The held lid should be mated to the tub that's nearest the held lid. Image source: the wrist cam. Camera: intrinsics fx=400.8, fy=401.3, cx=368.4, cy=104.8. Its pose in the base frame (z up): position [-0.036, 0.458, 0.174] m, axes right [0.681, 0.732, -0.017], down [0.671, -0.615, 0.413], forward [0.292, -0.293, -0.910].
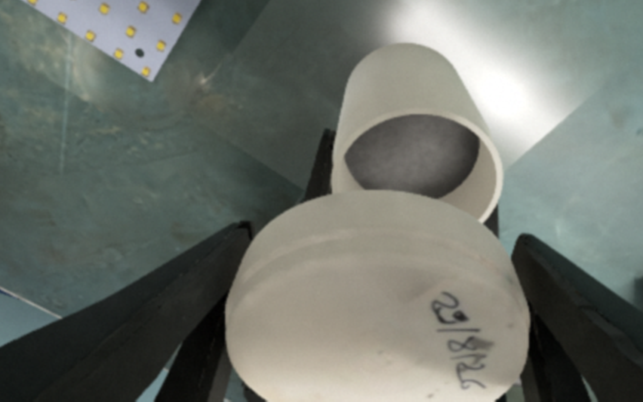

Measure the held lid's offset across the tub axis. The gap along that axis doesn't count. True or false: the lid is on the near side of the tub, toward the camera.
False
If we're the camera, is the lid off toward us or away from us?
away from us
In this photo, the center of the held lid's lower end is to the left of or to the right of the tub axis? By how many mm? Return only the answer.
13 mm left
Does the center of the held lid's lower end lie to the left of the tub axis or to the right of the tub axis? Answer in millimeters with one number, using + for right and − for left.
-13
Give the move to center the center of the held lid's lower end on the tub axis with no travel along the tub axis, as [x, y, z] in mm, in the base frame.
[5.9, 11.6, 0.0]
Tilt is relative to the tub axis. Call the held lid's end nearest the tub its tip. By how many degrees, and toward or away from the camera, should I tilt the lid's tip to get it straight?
5 degrees, away from the camera.
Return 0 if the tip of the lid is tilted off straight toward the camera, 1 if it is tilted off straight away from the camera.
0
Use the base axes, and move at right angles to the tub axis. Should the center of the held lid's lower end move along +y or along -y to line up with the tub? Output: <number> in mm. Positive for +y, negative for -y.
12
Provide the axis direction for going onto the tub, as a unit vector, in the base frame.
[0.00, 0.00, -1.00]
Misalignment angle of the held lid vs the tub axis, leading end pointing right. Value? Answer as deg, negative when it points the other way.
1
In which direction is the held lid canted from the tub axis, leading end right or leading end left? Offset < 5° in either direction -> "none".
none
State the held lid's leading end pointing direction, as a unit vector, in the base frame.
[-0.05, 0.06, -1.00]
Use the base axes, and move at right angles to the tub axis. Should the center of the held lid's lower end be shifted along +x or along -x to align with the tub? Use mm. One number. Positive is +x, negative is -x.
6
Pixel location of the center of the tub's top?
(416, 185)
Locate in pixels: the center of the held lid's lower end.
(376, 291)
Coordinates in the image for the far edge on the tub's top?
(419, 250)
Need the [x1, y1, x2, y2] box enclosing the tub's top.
[331, 108, 503, 249]
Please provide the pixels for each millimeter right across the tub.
3.2
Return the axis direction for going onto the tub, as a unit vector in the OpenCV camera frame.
[0.02, -0.41, 0.91]
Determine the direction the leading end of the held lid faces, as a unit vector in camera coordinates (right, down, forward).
[0.03, -0.49, 0.87]
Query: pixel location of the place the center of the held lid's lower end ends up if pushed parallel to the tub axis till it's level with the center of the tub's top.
(376, 194)
